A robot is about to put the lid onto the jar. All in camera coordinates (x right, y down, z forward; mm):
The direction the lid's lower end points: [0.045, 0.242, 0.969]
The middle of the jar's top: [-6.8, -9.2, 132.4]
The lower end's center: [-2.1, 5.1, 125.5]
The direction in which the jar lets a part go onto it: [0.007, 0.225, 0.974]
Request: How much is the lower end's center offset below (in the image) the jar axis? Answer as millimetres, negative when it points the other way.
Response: 15.4
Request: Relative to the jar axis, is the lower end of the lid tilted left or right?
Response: right
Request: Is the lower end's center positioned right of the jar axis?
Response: yes
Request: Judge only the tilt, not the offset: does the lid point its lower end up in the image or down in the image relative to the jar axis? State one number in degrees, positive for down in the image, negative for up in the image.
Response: 1
